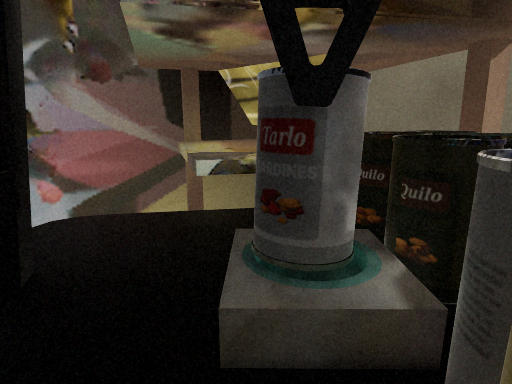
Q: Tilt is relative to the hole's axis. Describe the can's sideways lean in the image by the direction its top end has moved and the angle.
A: Right, 2°

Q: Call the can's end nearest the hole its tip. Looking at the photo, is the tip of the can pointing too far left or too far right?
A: It's pointing too far left.

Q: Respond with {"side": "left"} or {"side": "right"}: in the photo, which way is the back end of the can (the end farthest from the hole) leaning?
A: {"side": "right"}

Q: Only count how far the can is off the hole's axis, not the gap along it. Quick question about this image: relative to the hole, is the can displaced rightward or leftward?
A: It's displaced leftward.

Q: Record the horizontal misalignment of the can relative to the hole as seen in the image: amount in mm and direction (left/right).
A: 4 mm left

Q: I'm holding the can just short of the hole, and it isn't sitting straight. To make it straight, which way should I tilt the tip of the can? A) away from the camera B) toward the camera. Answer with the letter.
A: A
